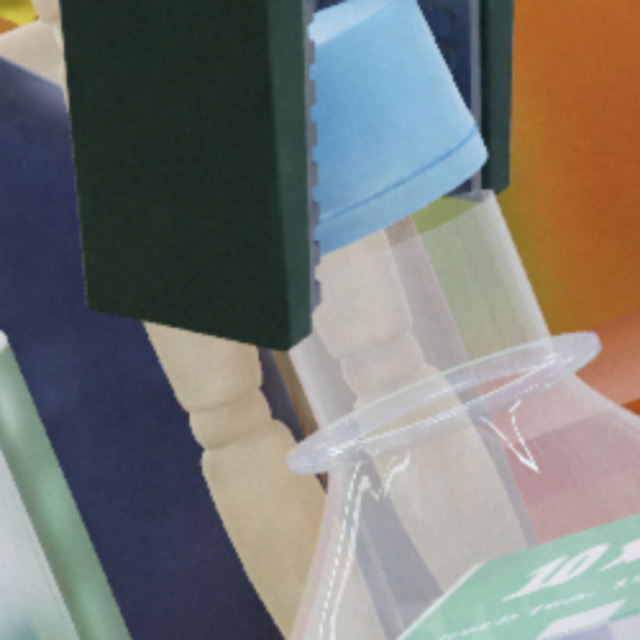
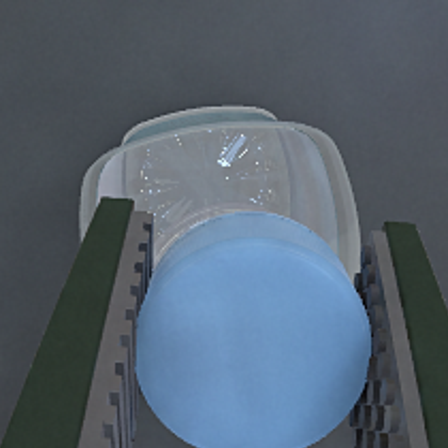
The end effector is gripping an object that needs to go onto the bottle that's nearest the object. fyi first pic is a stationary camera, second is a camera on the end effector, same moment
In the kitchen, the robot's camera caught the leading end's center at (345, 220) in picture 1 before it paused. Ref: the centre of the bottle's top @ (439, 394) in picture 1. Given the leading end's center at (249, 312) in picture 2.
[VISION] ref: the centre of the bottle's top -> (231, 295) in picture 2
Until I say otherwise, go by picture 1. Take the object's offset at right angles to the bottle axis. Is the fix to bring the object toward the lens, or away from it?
Toward the lens, 3 mm.
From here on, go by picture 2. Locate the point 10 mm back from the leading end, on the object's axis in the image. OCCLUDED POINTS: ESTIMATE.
(251, 335)
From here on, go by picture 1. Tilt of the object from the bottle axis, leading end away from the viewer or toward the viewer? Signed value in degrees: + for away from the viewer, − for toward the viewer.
3
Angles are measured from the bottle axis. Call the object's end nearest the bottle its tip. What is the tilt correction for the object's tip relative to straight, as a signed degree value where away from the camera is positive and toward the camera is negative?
-3°
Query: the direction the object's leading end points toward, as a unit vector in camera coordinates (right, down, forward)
[0.42, 0.89, 0.18]
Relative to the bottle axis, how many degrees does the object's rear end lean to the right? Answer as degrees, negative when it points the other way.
-3
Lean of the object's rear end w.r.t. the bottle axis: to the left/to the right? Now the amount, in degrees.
3° left
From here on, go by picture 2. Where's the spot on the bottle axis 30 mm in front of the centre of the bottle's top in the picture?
(246, 360)
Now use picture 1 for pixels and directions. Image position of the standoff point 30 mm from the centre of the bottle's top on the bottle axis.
(328, 117)
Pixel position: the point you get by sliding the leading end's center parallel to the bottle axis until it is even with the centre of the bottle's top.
(417, 399)
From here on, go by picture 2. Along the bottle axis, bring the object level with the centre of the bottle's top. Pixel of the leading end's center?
(239, 277)
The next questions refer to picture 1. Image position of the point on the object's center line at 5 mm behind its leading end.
(325, 175)
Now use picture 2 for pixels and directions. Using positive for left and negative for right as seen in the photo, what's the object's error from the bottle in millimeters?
-2 mm
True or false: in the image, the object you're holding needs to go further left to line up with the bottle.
True
